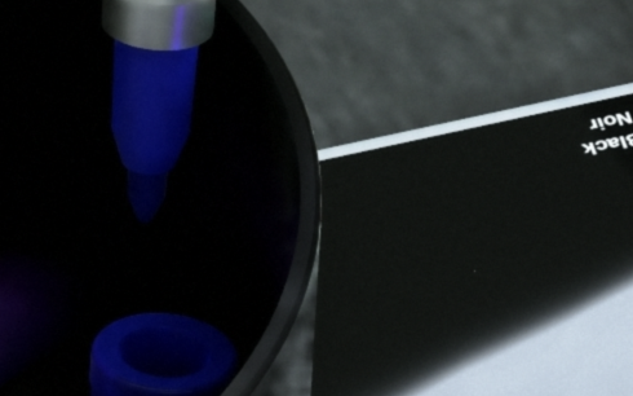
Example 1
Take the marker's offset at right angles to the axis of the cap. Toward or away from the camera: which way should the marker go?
Toward the camera

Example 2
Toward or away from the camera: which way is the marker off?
Away from the camera

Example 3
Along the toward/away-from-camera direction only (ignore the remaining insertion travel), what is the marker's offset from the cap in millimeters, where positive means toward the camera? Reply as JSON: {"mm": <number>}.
{"mm": -1.0}

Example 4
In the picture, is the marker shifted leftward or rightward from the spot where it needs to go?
It's shifted leftward.

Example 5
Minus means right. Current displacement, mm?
3.4 mm

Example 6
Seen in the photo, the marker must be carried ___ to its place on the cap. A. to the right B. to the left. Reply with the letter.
A
